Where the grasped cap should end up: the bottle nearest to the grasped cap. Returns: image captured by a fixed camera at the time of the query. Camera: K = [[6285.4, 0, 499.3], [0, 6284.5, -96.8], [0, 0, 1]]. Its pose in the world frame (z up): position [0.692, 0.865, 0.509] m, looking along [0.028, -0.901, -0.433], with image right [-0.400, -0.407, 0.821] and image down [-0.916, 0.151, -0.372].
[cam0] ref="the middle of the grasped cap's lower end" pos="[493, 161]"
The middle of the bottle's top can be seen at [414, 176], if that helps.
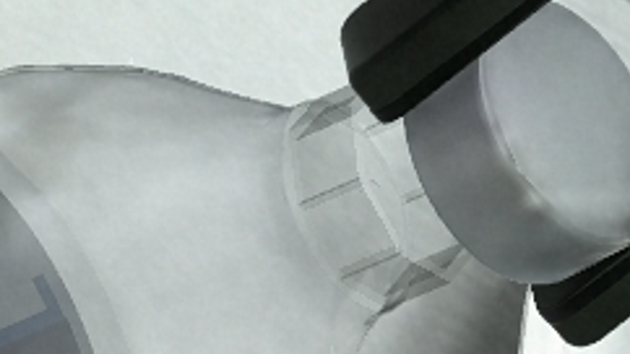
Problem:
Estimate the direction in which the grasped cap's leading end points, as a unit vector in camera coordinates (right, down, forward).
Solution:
[-0.72, 0.41, 0.56]

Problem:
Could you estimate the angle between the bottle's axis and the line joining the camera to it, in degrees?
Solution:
63°

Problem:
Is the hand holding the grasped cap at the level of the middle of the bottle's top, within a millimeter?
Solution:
no

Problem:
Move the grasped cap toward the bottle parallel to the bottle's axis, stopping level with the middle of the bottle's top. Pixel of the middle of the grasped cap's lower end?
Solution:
[437, 186]

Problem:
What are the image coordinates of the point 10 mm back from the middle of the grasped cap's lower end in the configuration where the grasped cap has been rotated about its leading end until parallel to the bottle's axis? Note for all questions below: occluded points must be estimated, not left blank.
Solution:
[569, 129]

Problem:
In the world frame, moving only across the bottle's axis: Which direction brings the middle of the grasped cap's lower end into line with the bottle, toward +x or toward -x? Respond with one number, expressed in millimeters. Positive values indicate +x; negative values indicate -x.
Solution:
2.0

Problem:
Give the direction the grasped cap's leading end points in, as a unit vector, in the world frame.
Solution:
[-0.07, -0.15, -0.99]

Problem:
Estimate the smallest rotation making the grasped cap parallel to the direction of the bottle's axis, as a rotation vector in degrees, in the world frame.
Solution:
[8, -4, 0]

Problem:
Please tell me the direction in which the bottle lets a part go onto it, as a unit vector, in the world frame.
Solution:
[0.00, 0.00, -1.00]

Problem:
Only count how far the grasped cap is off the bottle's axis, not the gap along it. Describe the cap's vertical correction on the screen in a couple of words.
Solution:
Move it up

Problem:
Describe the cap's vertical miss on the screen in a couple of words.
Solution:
Too far down

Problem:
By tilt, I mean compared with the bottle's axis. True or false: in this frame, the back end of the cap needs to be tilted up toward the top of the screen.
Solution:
False

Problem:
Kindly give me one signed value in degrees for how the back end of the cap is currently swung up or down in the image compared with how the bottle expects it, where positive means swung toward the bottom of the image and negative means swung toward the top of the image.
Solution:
-4°

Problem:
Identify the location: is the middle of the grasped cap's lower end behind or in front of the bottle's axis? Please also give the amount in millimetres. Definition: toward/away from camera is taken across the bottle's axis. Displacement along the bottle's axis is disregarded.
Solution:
behind, 4.0 mm

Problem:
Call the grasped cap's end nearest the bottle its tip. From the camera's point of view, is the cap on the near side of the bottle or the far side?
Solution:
The far side.

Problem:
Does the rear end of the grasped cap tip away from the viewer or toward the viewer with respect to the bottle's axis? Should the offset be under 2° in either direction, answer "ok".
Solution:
toward
